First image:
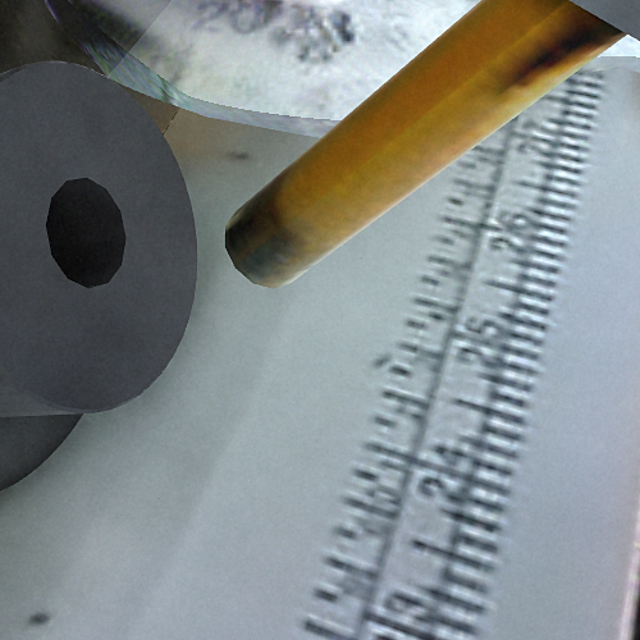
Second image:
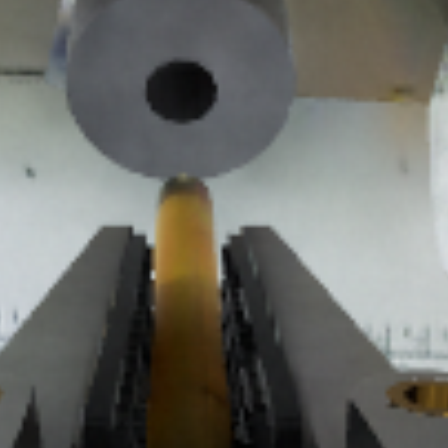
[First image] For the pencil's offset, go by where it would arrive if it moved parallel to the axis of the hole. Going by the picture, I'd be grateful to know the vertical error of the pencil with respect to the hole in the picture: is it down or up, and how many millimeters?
Down, 6.5 mm

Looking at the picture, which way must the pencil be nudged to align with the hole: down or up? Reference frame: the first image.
Up

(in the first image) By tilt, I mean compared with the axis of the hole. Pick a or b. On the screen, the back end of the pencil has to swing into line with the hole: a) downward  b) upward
a

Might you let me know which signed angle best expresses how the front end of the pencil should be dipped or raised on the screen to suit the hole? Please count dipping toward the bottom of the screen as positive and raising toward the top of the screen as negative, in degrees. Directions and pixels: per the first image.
-19°

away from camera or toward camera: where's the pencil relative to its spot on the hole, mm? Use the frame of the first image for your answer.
away from camera, 6.4 mm

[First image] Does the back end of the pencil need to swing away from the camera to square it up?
Yes
